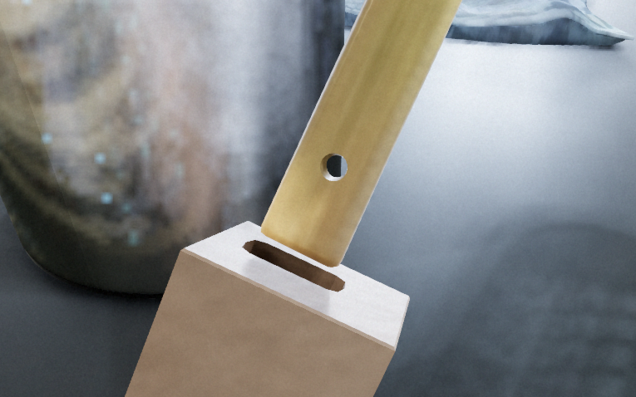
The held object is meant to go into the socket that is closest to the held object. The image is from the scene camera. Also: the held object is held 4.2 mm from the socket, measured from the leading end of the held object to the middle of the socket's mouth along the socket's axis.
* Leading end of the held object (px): (298, 251)
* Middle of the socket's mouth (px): (295, 265)
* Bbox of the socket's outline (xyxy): [243, 240, 345, 291]
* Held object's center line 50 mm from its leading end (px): (399, 29)
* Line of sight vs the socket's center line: 74°
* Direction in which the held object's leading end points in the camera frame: [-0.43, 0.88, 0.22]
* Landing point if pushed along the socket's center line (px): (290, 268)
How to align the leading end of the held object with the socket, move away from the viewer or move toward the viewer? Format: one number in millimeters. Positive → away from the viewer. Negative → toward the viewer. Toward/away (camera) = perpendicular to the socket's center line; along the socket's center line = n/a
+3.8
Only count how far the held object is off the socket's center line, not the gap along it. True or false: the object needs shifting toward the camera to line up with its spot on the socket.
False
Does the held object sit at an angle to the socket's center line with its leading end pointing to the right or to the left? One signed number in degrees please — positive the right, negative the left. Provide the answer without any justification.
-1
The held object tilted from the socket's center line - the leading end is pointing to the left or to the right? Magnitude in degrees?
Left, 1°
